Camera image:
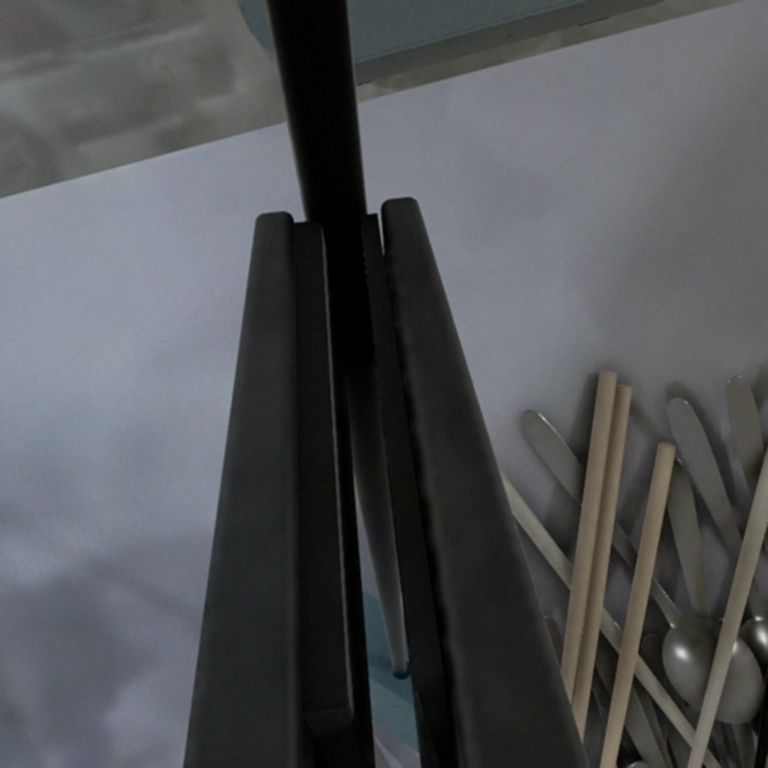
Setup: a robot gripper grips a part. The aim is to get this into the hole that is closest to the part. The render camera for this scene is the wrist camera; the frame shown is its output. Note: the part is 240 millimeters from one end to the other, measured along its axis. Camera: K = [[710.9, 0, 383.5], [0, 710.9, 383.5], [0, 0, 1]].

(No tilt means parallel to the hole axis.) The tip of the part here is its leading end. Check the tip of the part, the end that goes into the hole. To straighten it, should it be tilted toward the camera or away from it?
Toward the camera

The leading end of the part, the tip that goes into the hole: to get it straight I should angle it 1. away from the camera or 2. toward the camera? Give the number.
2
